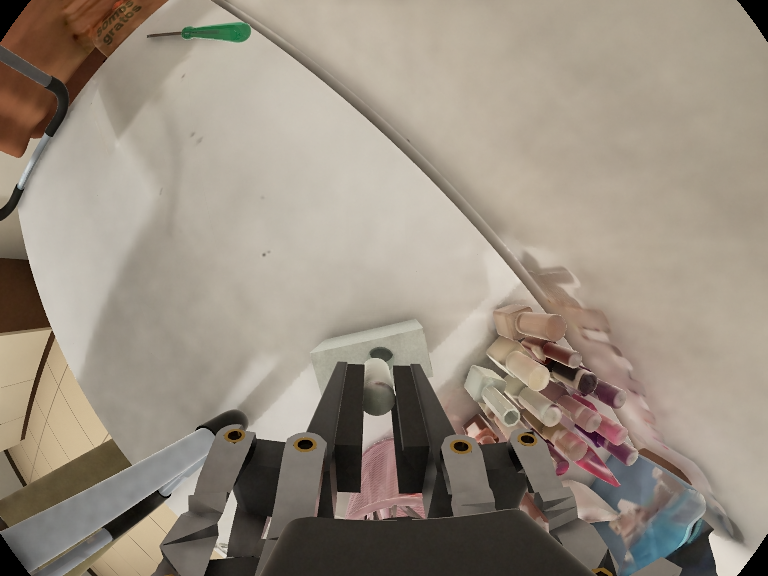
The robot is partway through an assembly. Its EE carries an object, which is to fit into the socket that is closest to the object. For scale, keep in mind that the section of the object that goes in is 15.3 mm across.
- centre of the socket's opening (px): [380, 360]
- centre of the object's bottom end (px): [375, 370]
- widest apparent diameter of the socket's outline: 28 px
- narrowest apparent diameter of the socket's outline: 26 px
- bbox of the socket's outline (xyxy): [366, 346, 394, 373]
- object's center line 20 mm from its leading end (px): [376, 380]
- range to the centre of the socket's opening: 19.6 cm
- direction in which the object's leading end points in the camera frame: [-0.06, 0.02, 1.00]
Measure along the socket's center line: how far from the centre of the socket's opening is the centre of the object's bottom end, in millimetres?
Can't tell exactly from nearly end-on: probably 7 to 28 mm. A look from the side would help.
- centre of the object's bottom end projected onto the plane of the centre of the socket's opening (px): [376, 360]
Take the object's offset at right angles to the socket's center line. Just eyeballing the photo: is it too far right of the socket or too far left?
It's too far left.
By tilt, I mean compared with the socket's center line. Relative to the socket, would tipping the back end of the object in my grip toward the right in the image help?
No
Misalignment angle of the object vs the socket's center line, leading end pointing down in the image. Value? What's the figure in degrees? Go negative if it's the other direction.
1
